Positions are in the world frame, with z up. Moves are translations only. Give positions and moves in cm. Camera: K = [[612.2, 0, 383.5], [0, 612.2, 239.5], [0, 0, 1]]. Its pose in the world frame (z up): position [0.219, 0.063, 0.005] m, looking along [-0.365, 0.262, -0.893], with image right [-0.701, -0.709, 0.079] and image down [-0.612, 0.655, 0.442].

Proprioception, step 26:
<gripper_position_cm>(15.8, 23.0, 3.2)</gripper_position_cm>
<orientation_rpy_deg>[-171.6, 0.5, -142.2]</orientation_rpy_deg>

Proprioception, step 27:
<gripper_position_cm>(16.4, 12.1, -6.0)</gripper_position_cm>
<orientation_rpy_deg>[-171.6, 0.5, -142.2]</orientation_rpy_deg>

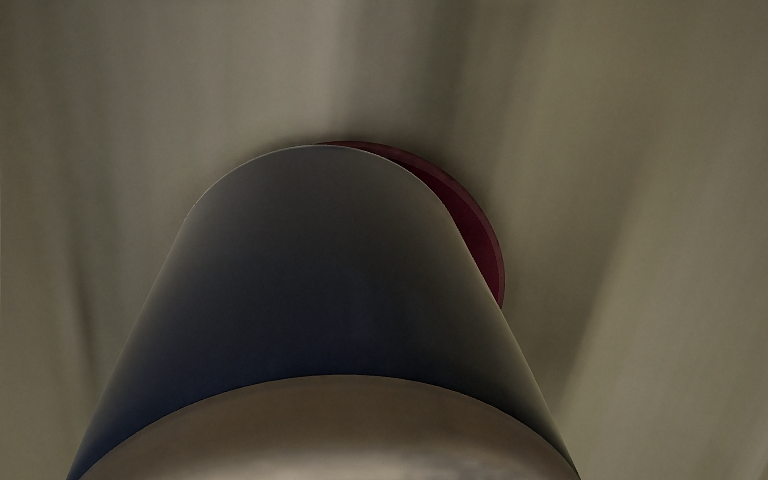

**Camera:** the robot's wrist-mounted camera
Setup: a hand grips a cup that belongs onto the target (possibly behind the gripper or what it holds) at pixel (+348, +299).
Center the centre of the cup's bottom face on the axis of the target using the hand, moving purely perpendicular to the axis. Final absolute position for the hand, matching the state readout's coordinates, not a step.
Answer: (15.2, 12.2, -6.0)

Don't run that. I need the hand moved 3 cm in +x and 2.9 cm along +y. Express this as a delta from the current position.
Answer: (3.0, 2.9, 0.0)

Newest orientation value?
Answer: [-171.6, 0.5, -142.2]

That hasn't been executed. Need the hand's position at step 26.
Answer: (15.8, 23.0, 3.2)
